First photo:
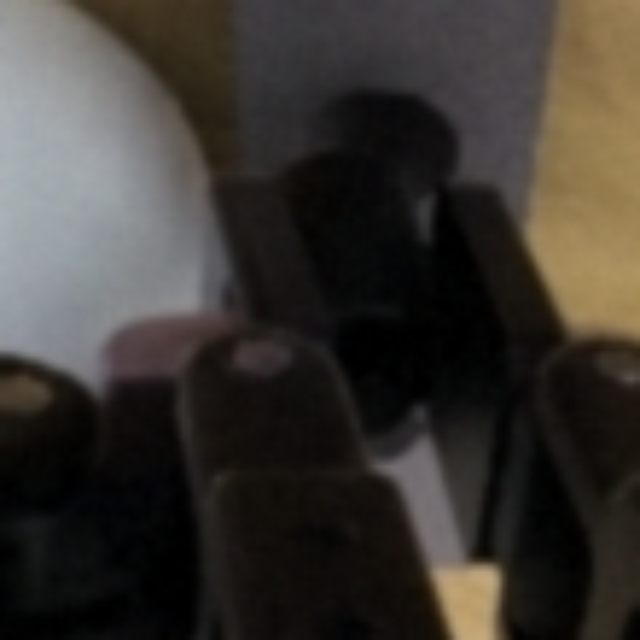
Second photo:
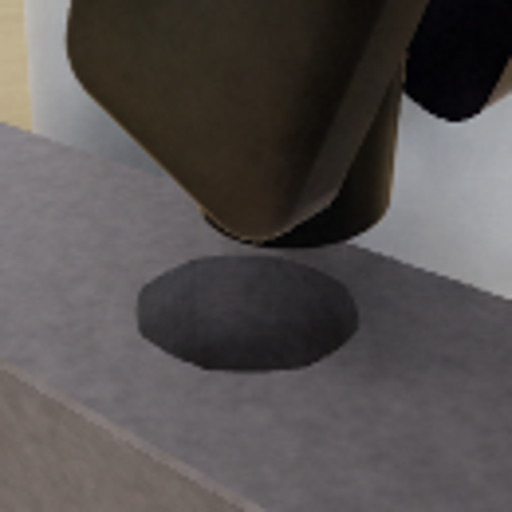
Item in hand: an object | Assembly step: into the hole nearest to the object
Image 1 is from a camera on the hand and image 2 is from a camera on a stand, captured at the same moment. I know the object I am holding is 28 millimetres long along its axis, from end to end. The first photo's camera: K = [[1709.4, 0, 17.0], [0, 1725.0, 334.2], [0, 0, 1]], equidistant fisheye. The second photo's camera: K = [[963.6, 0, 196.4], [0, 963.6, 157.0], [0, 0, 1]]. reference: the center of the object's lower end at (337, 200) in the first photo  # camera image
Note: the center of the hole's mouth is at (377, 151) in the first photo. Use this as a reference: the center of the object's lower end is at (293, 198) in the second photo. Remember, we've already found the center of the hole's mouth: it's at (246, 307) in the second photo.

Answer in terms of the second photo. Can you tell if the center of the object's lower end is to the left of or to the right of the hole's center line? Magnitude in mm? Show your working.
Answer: Leading end at (293, 198), hole at (246, 307)
Gap along the axis ≈ 8.8 mm
Pushed straight in, it lands at (289, 293)
Its miss has a component of 42.9 px to the right
Scale that way ≈ 12.07 px/mm
Offset = 42.9 / 12.07 = 3.6 mm
=> 3.6 mm right
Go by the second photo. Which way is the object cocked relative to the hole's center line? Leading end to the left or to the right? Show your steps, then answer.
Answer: Leading end at (293, 198)
10 mm back along its center line: (289, 84)
If it were straight, that would be at (297, 80)
The difference has a component of 8.7 px to the left
At about 13.18 px/mm, that's 8.7 / 13.18 = 0.7 mm
Its tail end leans asin(0.7 / 10) = 4° that way, so its leading end points to the right
=> Right
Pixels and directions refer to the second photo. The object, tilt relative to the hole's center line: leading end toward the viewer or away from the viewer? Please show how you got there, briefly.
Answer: Leading end at (293, 198)
10 mm back along its center line: (289, 84)
If it were straight, that would be at (297, 80)
The difference has a component of 4.1 px toward the viewer
At about 4.08 px/mm, that's 4.1 / 4.08 = 1.0 mm
Its tail end leans asin(1.0 / 10) = 6° that way, so its leading end points away from the viewer
=> Away
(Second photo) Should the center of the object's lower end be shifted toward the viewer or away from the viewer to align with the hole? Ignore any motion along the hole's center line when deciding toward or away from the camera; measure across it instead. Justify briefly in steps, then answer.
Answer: The second photo: leading end at (293, 198), hole at (246, 307)
The first photo: leading end at (337, 200), hole at (377, 151)
Let g be the gap along the axis, d the offset away from the second photo's camera, and s the offset to the right in the second photo
s ≈ 3.6 mm
In the second photo it looks 8.8 mm out along the axis: 0.85 g + 0.52 d - 0.01 s = 8.8
In the first photo it looks -4.1 mm across the axis (right is positive): -0.83 d - 0.56 s = -4.1
Solving: g = 8.9 mm, d = 2.5 mm
=> Toward
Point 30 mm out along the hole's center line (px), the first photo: (372, 370)
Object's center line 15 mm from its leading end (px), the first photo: (351, 309)
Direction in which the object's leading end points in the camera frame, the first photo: [0.03, -0.77, 0.64]
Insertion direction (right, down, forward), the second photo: [0.00, 0.92, 0.38]
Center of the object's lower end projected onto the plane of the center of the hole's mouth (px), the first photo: (340, 141)
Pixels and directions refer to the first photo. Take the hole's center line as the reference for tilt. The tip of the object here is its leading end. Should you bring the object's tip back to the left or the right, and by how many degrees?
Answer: The right, 7°
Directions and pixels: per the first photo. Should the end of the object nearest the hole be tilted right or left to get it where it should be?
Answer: right
